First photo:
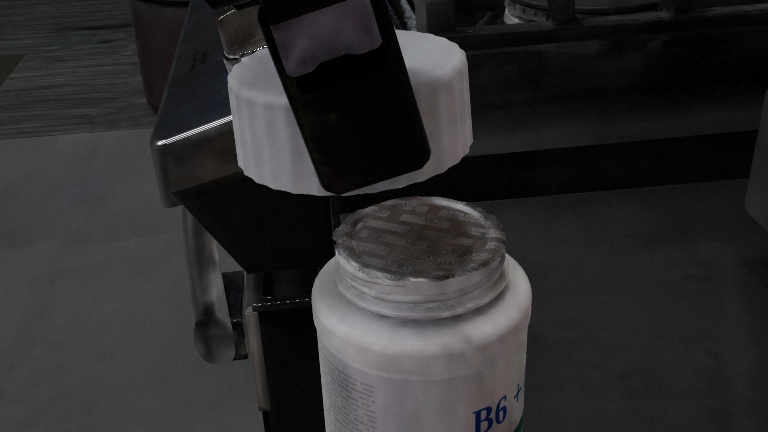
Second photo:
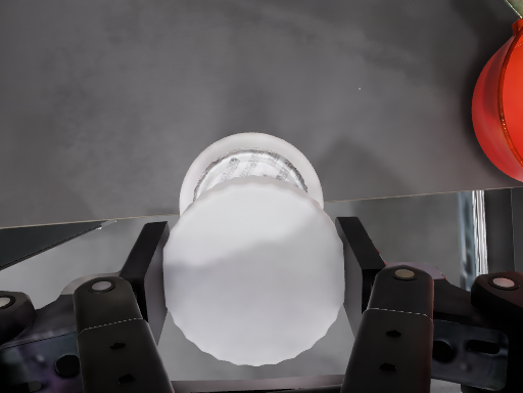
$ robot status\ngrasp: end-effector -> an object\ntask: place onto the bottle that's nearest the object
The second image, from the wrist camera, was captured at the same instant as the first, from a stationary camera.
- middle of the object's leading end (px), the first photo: (355, 145)
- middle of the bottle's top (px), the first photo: (419, 233)
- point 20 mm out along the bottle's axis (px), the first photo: (418, 155)
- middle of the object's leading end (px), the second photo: (254, 260)
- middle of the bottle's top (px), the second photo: (251, 208)
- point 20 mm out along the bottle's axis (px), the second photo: (251, 213)
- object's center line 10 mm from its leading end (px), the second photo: (254, 268)
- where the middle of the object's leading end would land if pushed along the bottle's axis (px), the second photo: (254, 249)
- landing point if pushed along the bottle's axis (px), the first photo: (359, 238)
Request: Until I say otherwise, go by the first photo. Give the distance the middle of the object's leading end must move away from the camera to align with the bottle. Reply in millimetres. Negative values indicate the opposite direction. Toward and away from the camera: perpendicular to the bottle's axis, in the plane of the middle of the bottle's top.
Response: 1.4
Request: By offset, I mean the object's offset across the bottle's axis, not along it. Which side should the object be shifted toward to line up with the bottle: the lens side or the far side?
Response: the far side
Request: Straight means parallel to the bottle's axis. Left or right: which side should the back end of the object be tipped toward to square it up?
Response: Right
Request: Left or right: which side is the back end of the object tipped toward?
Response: Left
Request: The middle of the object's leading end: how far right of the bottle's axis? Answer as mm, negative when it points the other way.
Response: -13.8
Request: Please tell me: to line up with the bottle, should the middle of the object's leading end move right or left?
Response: right
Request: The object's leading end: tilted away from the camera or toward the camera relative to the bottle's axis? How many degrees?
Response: toward, 1 deg
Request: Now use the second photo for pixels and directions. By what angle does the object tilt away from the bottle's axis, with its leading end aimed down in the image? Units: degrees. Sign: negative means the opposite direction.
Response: -3
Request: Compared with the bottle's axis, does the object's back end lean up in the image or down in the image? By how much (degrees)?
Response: down, 3 deg
